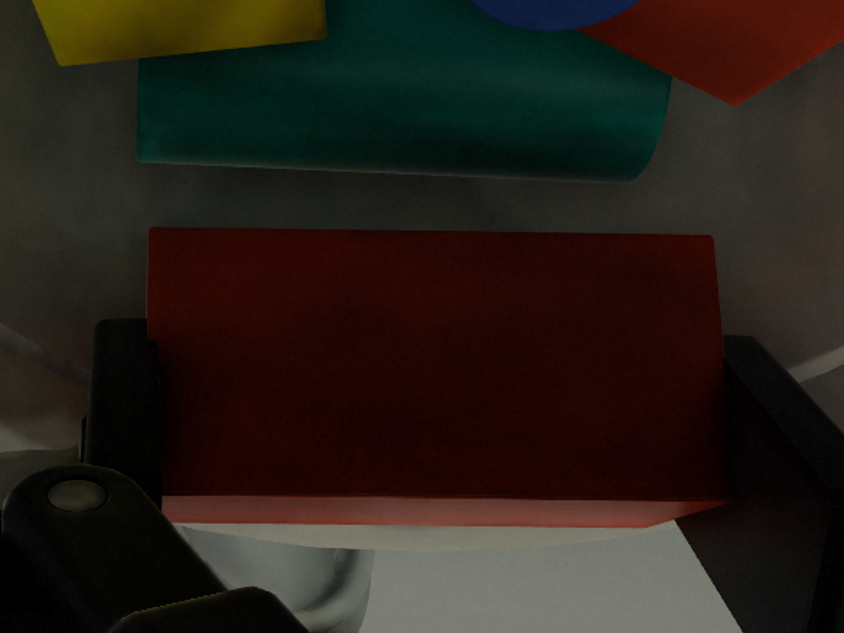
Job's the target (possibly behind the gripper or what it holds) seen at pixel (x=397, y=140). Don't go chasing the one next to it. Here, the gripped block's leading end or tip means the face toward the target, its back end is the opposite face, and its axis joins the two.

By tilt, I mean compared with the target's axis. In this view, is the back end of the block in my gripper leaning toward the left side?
Yes
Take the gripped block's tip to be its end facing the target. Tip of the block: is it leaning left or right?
Right.
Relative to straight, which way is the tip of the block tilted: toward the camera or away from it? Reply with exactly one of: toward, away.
toward
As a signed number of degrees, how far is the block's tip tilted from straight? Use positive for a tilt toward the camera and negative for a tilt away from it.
+24°
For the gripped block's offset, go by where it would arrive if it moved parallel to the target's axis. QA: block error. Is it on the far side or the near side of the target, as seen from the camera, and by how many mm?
Far side, 9 mm
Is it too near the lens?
No
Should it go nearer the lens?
Yes
